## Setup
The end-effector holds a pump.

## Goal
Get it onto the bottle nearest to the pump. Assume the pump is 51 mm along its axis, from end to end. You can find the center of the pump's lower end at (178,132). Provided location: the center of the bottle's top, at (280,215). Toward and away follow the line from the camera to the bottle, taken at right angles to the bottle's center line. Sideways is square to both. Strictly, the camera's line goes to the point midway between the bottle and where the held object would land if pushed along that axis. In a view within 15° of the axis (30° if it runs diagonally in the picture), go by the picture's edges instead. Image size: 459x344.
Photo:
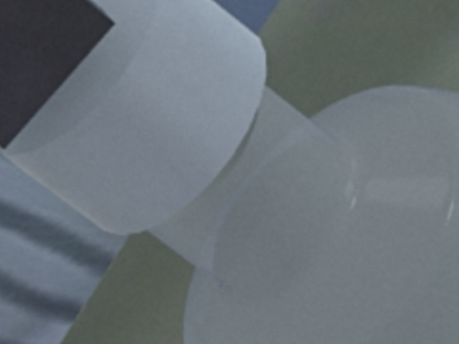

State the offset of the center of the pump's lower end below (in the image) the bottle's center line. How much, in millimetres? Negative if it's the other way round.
-0.4

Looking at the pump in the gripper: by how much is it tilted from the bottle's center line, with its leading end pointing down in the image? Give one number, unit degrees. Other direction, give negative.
2
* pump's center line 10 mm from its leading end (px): (111,75)
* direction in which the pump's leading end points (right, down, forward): [0.68, 0.55, 0.48]
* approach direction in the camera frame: [0.70, 0.52, 0.49]
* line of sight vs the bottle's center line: 58°
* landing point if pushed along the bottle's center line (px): (283,211)
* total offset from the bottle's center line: 0.4 mm
